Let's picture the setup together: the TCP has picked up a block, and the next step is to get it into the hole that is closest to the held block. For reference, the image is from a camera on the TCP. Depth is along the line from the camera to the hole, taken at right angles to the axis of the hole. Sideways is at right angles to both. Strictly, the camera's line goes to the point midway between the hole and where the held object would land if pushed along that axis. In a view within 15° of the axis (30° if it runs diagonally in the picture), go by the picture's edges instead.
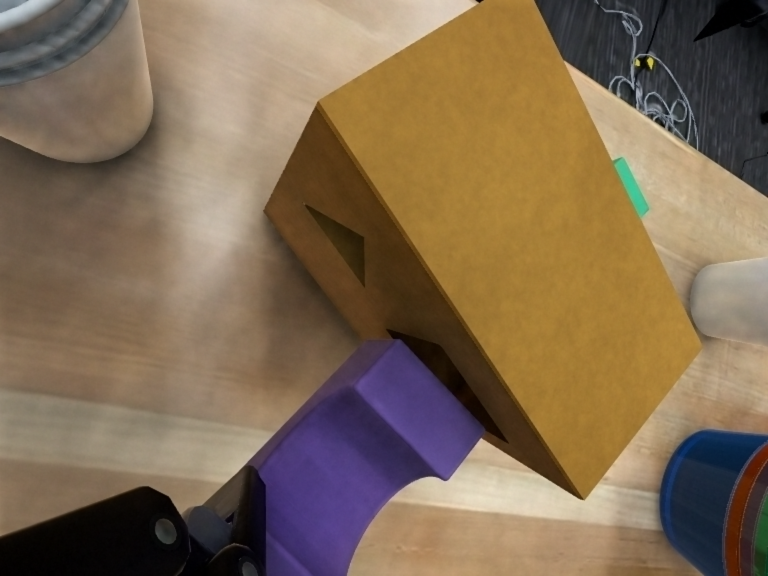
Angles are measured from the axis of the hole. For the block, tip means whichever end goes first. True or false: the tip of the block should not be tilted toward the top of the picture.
True

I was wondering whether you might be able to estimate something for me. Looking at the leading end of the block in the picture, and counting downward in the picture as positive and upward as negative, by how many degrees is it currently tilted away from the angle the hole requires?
-5°

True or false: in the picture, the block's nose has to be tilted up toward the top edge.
False

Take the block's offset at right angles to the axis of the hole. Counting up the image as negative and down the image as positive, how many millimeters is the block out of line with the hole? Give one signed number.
-5 mm
